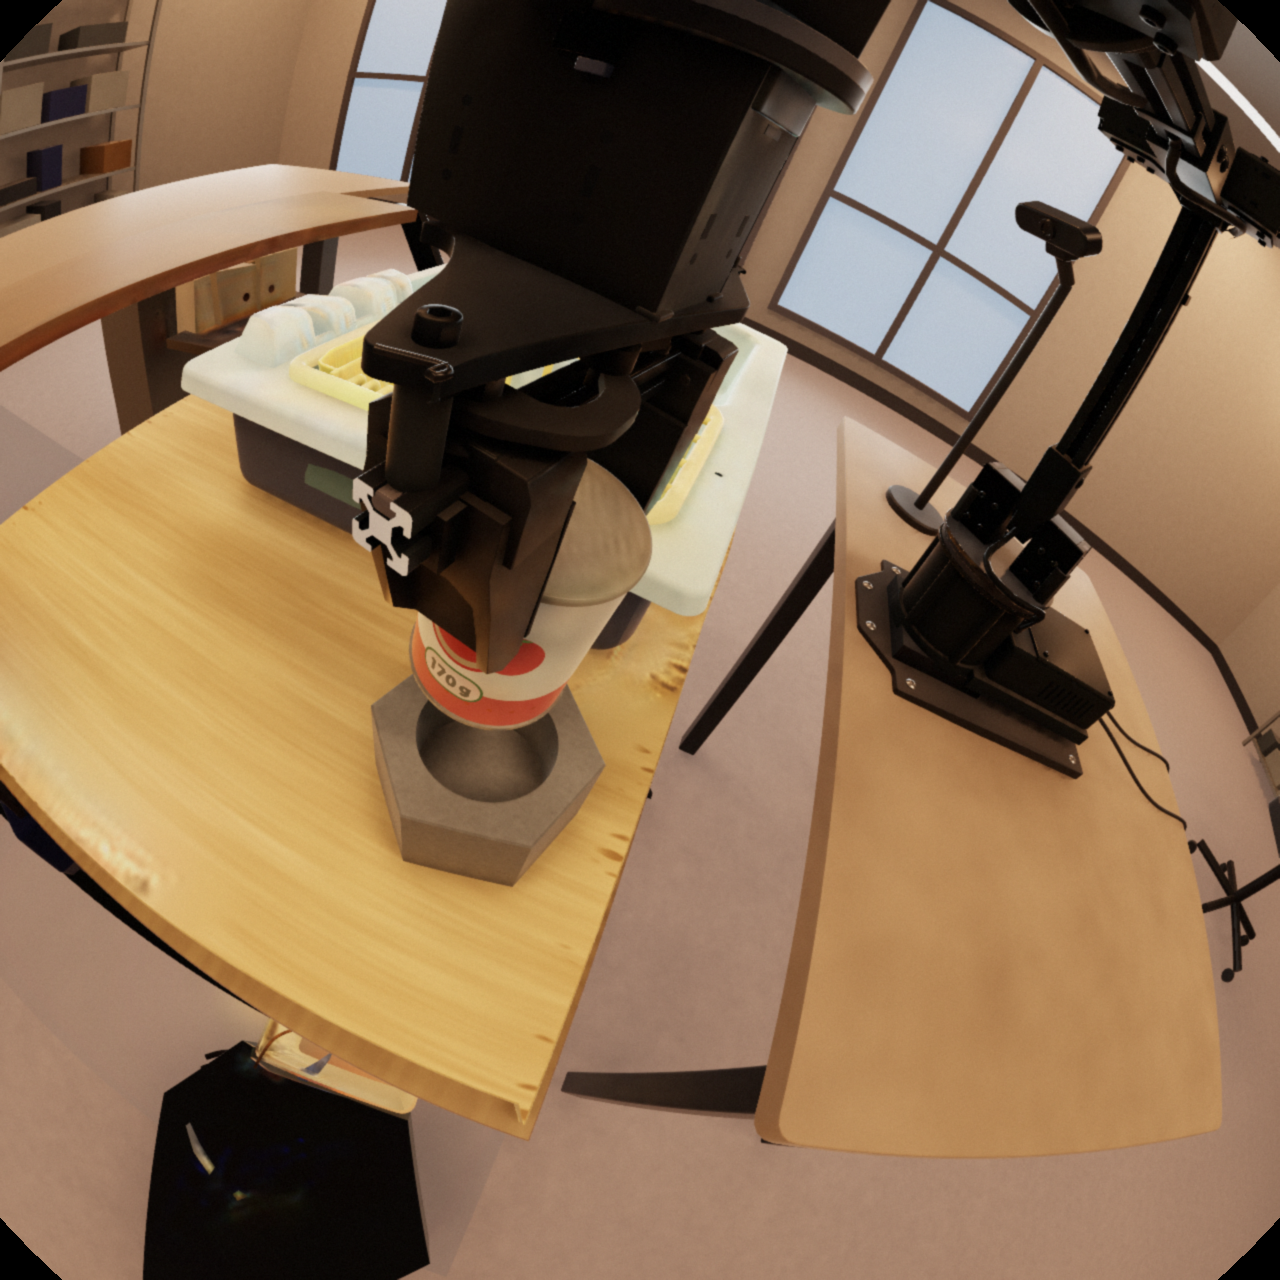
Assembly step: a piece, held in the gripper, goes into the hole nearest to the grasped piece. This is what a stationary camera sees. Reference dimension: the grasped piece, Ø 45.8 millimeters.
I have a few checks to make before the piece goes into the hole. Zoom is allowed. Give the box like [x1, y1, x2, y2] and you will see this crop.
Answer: [300, 440, 660, 800]
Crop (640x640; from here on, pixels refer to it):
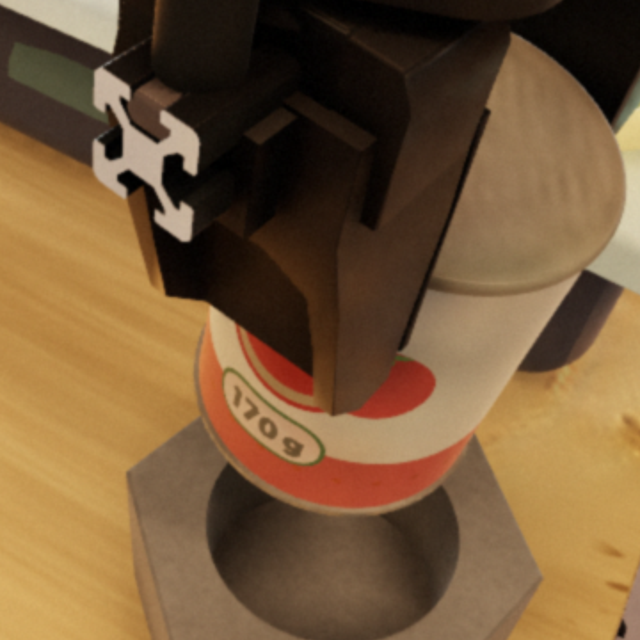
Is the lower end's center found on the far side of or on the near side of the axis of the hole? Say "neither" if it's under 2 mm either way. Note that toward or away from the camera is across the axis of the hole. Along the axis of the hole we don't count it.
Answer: Far side
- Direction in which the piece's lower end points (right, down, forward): [-0.41, 0.53, 0.74]
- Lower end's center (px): (336, 384)
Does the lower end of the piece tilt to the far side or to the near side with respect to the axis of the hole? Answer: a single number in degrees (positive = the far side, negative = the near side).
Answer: 6
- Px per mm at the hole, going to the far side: 4.6
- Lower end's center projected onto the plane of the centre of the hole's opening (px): (311, 507)
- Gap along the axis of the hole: 37 mm
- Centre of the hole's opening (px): (334, 526)
